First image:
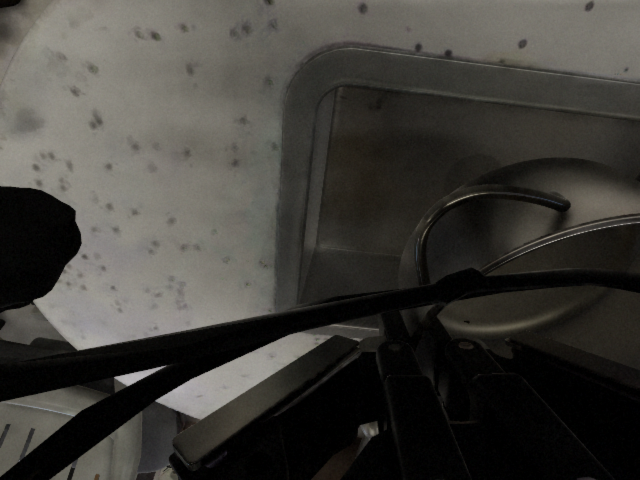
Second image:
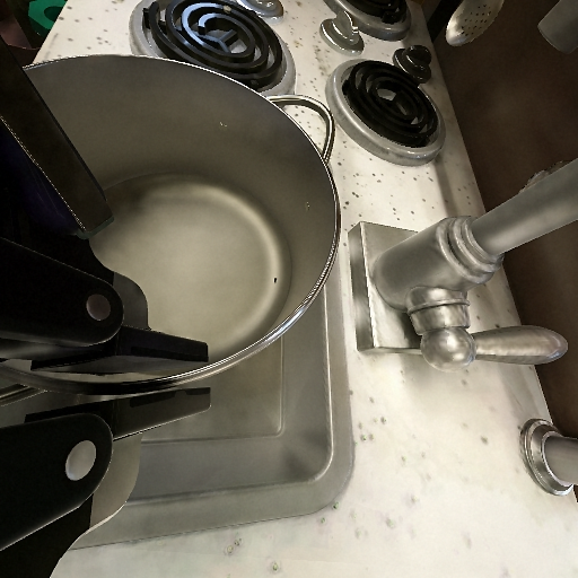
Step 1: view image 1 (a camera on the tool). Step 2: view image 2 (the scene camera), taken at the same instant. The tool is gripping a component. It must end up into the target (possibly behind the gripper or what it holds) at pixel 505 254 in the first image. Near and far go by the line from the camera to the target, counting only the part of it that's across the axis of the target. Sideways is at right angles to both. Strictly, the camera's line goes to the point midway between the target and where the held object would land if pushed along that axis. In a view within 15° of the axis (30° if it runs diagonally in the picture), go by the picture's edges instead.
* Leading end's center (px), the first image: (509, 256)
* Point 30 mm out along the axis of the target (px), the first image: (525, 295)
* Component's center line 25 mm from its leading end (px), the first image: (531, 289)
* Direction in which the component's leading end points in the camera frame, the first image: [0.00, -0.59, 0.81]
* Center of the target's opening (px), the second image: (201, 266)
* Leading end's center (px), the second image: (185, 264)
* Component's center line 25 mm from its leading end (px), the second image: (176, 239)
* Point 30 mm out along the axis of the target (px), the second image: (199, 241)
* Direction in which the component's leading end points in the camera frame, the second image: [-0.21, 0.37, 0.91]
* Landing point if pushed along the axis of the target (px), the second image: (186, 271)
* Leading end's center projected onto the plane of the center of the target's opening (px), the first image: (503, 243)
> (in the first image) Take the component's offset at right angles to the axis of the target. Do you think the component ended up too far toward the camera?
Yes
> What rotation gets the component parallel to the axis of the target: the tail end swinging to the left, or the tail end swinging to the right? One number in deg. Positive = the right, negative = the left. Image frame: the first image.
-4.1
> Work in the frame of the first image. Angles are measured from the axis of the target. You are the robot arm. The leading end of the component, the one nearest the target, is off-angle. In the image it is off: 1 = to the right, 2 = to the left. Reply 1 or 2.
2
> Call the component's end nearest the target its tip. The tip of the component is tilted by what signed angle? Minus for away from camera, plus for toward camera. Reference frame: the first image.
-1.8°
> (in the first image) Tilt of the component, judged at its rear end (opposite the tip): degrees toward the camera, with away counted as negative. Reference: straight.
1.8°
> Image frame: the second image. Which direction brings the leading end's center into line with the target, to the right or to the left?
Right
